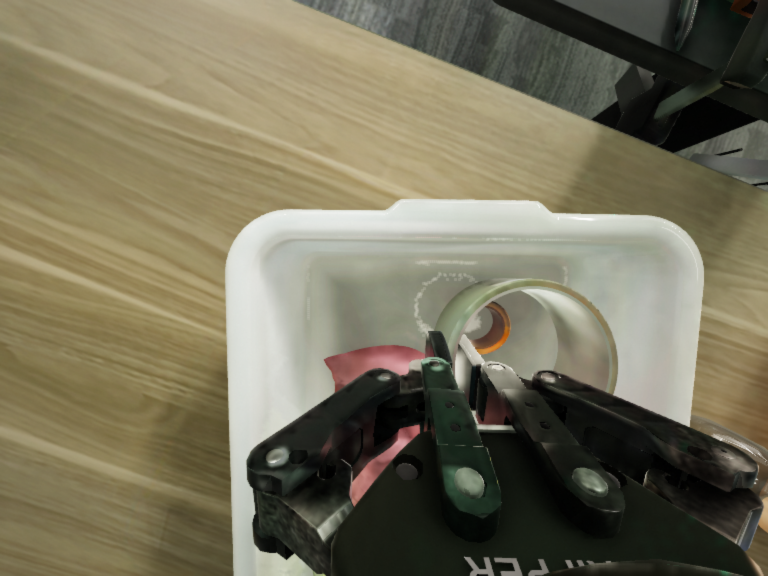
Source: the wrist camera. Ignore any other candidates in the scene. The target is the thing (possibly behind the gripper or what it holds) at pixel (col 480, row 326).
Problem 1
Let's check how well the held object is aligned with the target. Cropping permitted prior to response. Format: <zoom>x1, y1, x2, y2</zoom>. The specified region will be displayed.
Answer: <zoom>390, 230, 620, 460</zoom>
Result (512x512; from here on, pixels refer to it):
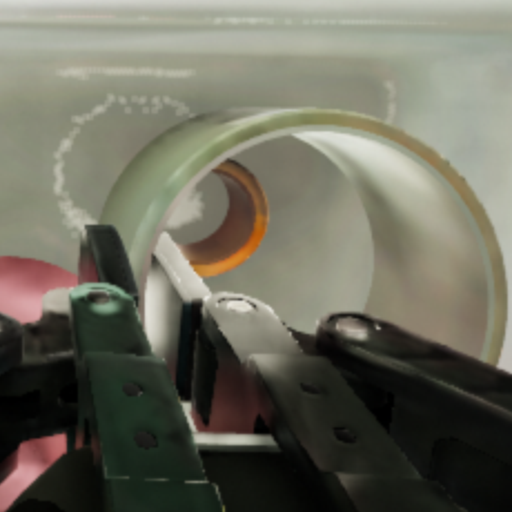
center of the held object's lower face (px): (241, 260)
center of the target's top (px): (202, 215)
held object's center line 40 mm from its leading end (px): (304, 300)
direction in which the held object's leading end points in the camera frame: [0.01, -0.04, 1.00]
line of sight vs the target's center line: 21 degrees
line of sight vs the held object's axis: 23 degrees
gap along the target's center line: 48.6 mm
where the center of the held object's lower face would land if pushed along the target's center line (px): (192, 221)
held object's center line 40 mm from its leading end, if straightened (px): (305, 310)
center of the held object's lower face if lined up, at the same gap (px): (254, 253)

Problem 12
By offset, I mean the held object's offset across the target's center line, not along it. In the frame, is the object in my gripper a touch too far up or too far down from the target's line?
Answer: down

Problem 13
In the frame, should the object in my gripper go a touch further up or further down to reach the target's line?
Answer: up

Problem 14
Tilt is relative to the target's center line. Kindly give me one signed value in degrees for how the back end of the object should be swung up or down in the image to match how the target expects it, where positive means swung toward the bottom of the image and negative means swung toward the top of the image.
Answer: +3°

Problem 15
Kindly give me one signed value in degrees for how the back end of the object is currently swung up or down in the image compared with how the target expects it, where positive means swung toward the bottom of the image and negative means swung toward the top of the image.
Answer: -3°

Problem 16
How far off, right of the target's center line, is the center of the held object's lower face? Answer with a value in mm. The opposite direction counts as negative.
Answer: -3.5

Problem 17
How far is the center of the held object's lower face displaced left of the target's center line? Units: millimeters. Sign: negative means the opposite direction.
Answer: 3.5

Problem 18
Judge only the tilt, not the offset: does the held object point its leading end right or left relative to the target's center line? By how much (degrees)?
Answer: 0 degrees
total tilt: 3 degrees
